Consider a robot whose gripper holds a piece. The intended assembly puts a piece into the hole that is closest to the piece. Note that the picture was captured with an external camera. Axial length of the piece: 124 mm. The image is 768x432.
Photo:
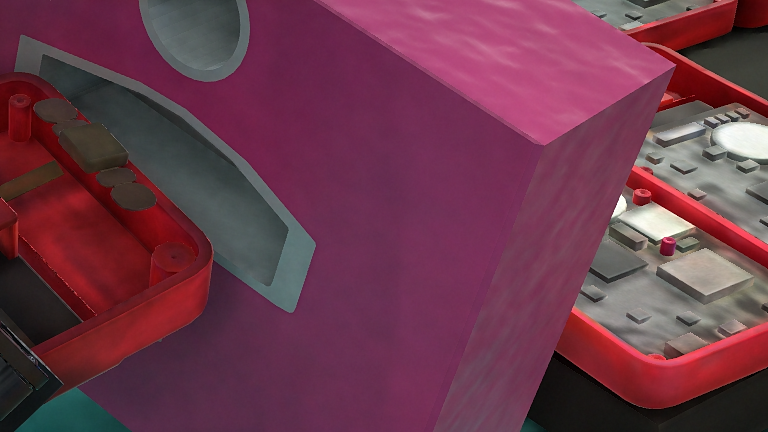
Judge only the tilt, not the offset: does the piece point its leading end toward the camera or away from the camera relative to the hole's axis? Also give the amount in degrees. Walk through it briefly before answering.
Leading end at (124, 172)
20 mm back along its center line: (32, 214)
If it were straight, that would be at (46, 210)
The difference has a component of 17.1 px away from the camera
At about 3.53 px/mm, that's 17.1 / 3.53 = 4.8 mm
Its back end leans asin(4.8 / 20) = 14° that way, so its leading end points toward the camera
Answer: 14° toward
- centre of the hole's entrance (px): (157, 155)
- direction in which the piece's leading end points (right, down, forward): [0.74, -0.39, 0.55]
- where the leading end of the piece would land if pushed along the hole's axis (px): (156, 156)
